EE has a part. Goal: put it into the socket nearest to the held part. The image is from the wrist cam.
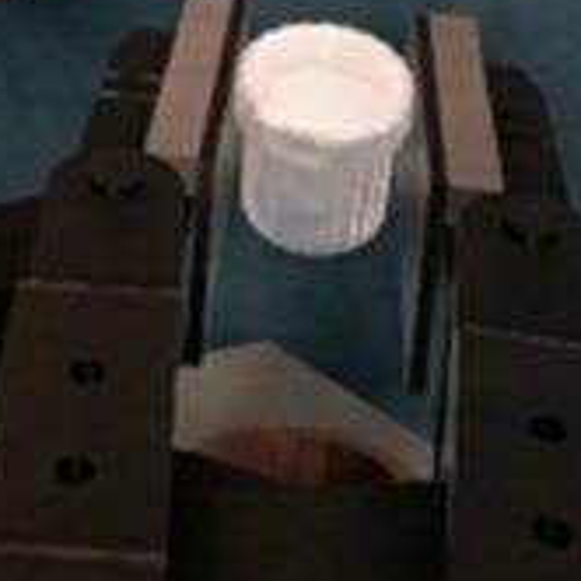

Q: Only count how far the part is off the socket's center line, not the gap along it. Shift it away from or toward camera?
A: Toward
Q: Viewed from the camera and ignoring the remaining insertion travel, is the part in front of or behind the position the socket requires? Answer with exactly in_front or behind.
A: behind
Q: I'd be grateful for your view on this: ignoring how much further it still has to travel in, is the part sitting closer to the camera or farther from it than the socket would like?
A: farther
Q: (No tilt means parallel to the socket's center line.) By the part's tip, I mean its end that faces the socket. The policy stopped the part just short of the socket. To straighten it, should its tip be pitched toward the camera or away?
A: Its tip should be pitched toward the camera.
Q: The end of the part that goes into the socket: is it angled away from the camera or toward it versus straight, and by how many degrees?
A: Away from the camera, 27.0°
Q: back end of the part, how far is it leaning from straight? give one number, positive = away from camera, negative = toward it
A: -27.0°
